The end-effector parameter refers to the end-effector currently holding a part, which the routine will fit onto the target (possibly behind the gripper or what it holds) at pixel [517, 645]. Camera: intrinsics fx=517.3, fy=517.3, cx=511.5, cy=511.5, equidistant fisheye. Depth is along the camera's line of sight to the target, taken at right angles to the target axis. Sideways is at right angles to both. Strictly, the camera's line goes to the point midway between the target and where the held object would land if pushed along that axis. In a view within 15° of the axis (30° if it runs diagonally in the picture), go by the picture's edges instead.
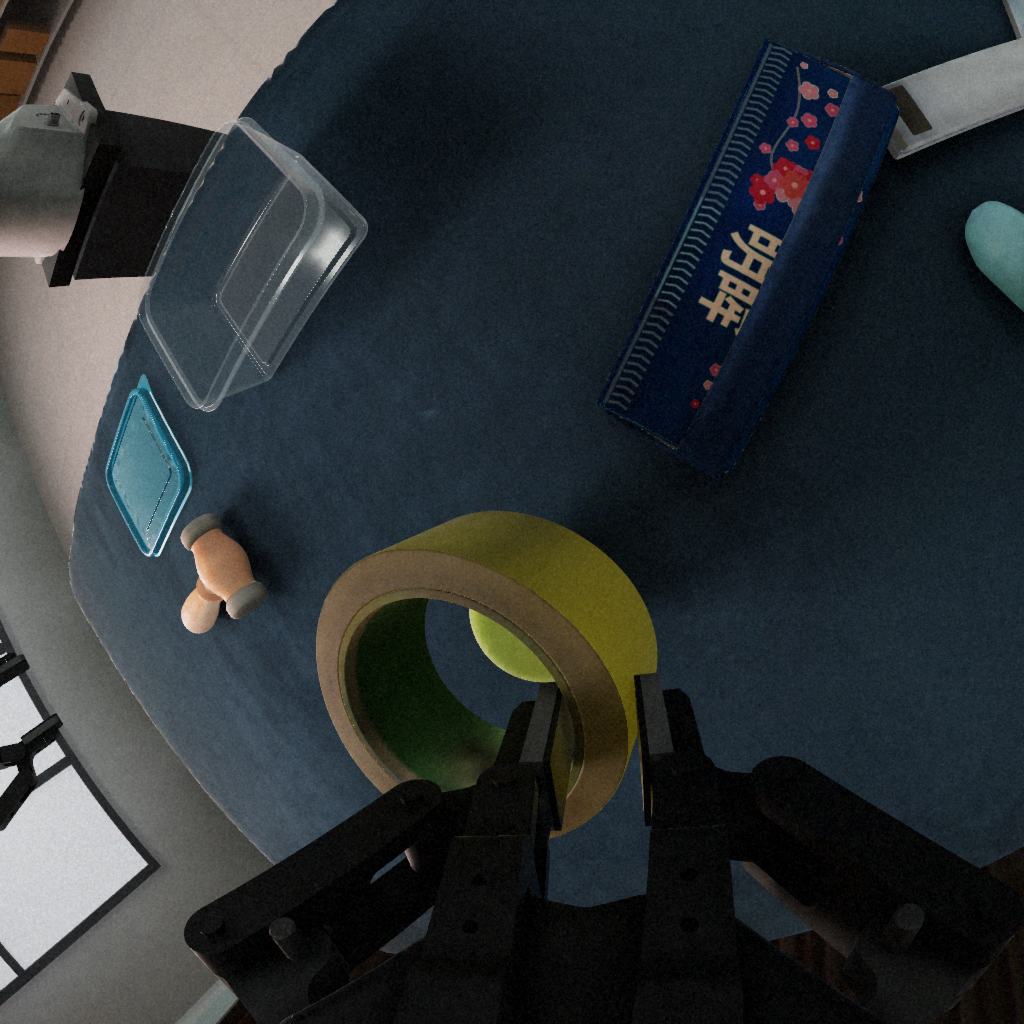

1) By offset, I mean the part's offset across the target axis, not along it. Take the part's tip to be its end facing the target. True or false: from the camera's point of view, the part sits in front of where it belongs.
True
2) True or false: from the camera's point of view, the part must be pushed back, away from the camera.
True
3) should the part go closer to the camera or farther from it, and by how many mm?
farther from the camera, 3.4 mm
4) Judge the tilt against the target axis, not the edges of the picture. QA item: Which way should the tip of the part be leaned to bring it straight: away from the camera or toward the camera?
The tip should be leaned 5° toward the camera.
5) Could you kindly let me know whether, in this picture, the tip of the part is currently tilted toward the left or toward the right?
The tip is tilted toward the right.
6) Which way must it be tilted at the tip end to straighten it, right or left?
left
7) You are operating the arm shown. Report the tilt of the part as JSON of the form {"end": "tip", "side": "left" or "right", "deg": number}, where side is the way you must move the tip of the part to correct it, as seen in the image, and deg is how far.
{"end": "tip", "side": "left", "deg": 4}
